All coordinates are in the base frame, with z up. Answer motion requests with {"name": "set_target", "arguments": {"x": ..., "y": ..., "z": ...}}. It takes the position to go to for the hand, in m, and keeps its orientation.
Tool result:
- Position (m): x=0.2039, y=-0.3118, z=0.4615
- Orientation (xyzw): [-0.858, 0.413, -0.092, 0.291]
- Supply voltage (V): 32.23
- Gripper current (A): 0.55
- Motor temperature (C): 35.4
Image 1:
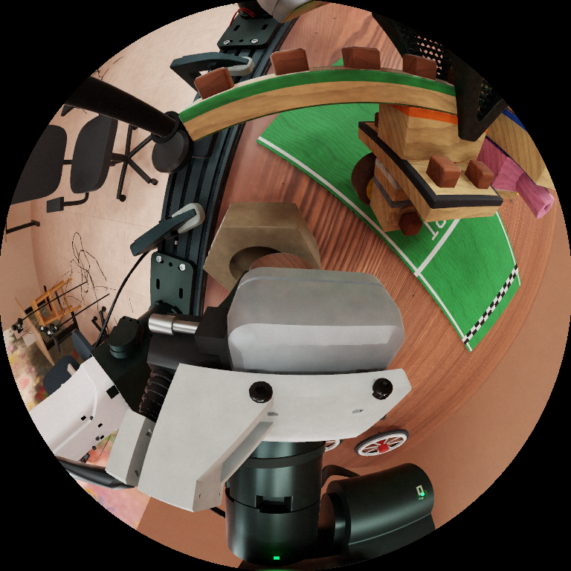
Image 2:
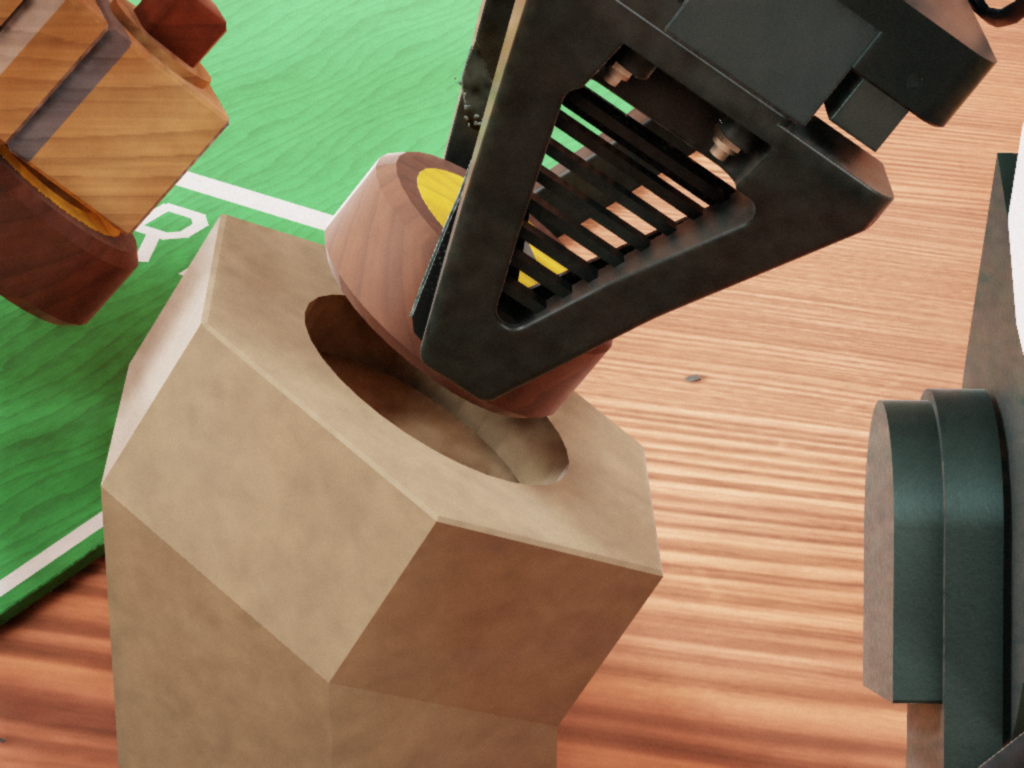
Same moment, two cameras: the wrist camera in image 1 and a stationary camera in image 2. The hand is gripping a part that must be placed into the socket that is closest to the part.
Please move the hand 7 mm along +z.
{"name": "set_target", "arguments": {"x": 0.2039, "y": -0.3118, "z": 0.4685}}
